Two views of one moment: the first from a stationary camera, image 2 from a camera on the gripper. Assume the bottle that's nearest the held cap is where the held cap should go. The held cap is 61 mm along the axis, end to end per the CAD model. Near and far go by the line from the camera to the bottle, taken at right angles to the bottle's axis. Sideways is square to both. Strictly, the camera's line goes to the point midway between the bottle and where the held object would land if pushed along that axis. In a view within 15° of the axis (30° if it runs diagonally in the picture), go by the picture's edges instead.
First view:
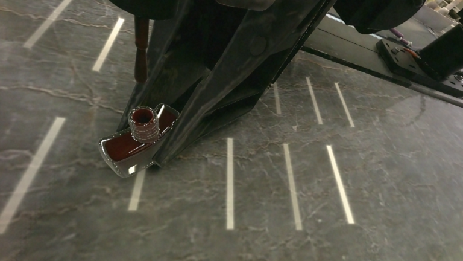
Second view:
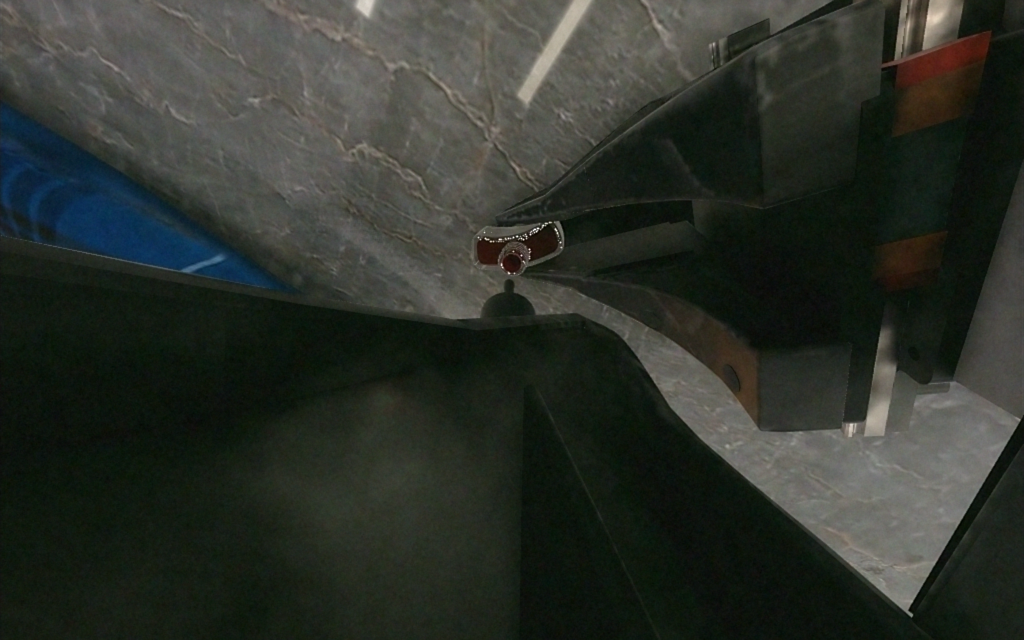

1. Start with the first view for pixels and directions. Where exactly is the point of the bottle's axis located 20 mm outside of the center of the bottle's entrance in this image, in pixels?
(136, 83)
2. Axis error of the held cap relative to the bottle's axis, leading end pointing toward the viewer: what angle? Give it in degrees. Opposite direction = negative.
+2
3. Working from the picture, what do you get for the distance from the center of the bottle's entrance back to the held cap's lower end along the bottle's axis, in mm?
21.0 mm
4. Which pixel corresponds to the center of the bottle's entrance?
(142, 116)
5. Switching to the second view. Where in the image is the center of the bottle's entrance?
(511, 263)
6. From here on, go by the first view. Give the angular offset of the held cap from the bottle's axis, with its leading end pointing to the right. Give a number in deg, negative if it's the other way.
-7
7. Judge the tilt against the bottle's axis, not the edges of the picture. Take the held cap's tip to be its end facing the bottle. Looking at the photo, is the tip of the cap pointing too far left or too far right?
It's pointing too far left.
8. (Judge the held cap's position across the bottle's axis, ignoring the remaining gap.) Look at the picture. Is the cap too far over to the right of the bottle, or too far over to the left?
right
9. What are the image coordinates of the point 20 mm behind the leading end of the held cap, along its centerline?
(141, 20)
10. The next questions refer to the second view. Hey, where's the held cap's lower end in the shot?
(508, 282)
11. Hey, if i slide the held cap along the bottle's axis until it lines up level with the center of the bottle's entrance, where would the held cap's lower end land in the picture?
(516, 263)
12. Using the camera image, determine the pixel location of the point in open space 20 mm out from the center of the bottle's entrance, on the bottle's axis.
(504, 281)
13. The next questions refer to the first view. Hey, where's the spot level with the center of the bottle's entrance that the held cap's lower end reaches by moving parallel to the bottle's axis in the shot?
(146, 114)
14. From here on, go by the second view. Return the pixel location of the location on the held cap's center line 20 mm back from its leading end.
(507, 309)
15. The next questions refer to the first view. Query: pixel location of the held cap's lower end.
(140, 80)
